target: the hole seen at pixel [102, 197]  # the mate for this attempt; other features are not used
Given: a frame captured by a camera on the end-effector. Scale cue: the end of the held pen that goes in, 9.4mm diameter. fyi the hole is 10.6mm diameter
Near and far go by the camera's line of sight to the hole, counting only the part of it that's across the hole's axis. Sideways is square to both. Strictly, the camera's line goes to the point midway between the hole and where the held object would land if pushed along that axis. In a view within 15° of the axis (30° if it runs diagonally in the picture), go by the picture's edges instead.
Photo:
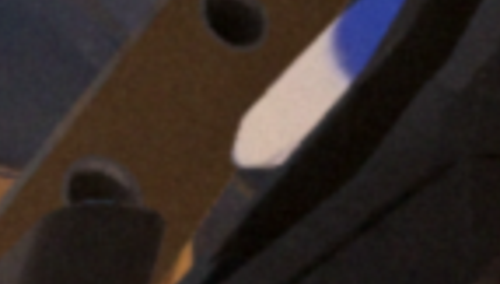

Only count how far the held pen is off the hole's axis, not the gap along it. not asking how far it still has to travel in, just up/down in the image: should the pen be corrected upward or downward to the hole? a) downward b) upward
b
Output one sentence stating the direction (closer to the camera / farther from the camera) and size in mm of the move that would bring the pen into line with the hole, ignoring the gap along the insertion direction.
Move it 11.6 mm closer to the camera.
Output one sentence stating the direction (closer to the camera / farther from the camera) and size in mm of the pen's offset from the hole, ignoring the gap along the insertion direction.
The pen is 11.6 mm farther from the camera.
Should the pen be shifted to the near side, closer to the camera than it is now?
Yes
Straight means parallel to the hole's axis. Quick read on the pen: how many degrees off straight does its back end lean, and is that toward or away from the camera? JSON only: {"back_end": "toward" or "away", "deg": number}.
{"back_end": "toward", "deg": 2}
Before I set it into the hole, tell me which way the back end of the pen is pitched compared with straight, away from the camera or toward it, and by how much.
Toward the camera by 2°
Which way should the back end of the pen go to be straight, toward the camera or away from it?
Away from the camera, by 2°.
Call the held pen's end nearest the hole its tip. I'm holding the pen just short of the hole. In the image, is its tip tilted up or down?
Up
